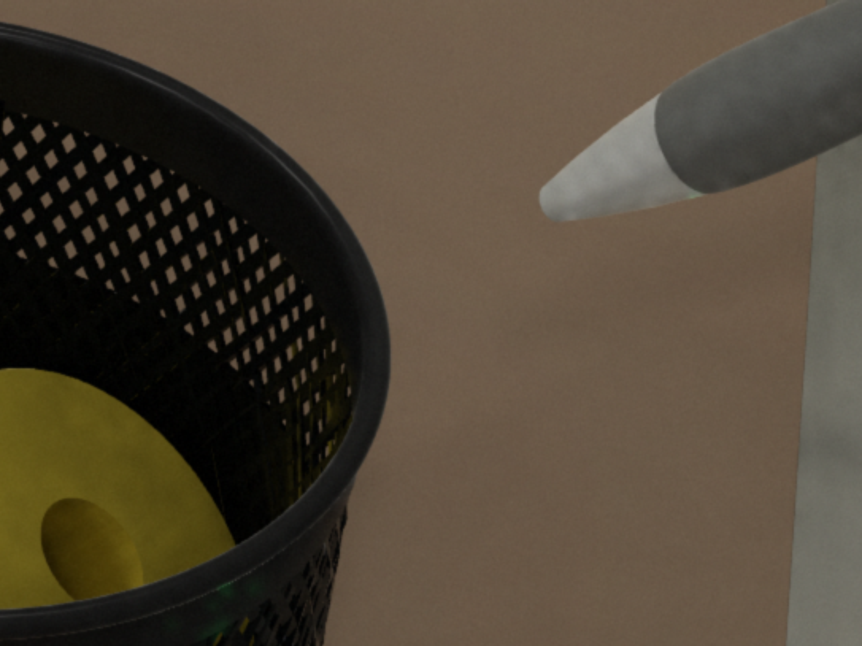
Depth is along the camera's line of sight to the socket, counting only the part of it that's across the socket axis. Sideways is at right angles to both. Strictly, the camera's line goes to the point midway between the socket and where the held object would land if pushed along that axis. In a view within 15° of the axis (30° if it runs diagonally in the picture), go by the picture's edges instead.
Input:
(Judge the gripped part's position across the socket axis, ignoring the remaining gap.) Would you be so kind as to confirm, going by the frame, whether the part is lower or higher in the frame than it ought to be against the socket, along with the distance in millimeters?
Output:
Higher, 2.1 mm
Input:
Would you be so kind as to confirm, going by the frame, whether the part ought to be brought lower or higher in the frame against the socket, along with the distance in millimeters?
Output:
Lower, 2.1 mm
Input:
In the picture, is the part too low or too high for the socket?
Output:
It's too high in the picture.
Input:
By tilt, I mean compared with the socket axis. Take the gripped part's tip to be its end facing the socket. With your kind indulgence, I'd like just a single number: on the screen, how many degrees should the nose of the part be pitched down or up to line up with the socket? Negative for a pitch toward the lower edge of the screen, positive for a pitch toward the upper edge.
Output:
-9°
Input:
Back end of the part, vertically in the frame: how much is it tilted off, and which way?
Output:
9°, down
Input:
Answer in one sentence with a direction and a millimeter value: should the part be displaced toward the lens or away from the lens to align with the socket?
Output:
It should be displaced 4.2 mm toward the lens.
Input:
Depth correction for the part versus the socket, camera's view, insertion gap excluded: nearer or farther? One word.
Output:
nearer
